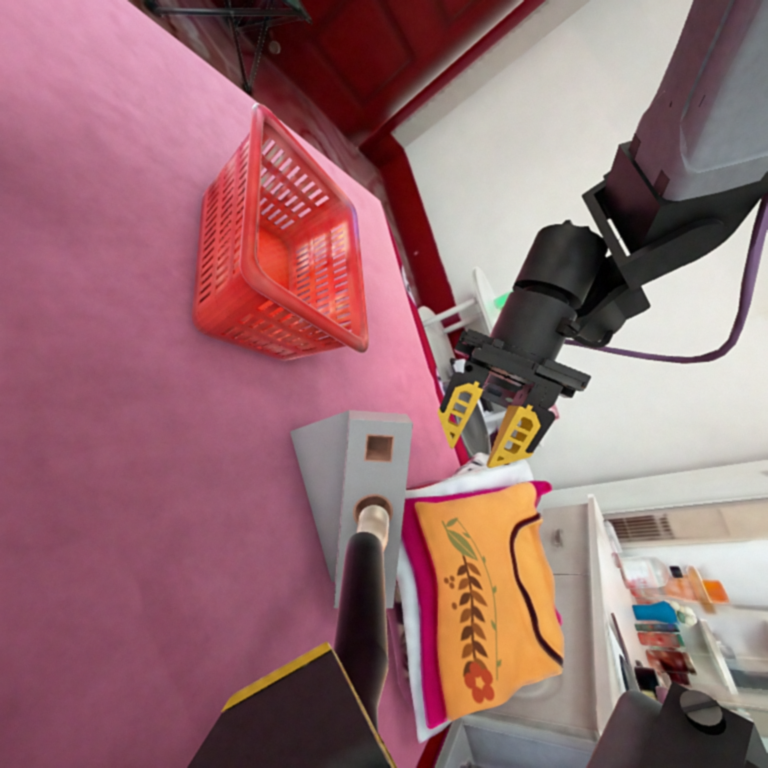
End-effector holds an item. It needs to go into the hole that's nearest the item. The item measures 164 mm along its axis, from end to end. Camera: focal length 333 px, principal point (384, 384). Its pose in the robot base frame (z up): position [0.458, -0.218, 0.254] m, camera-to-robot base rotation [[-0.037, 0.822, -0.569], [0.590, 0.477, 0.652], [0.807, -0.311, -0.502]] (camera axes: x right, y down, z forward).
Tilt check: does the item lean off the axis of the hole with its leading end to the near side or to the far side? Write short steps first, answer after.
If it were straight, the item would be seen about 30° from end-on
It's seen about 28° from end-on
Its back end leans 30 - 28 = 2° to the near side, so its leading end points to the far side
=> Far side
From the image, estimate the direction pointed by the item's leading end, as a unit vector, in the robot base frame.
[-0.65, 0.59, -0.49]
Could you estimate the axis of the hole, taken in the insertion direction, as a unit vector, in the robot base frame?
[-0.67, 0.52, -0.53]
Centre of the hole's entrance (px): (373, 512)
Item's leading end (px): (373, 518)
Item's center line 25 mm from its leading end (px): (373, 535)
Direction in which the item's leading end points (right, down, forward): [-0.02, -0.10, 1.00]
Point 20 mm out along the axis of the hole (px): (374, 526)
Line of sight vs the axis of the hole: 29°
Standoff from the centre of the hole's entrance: 8.3 mm
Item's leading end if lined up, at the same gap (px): (373, 517)
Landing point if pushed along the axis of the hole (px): (373, 512)
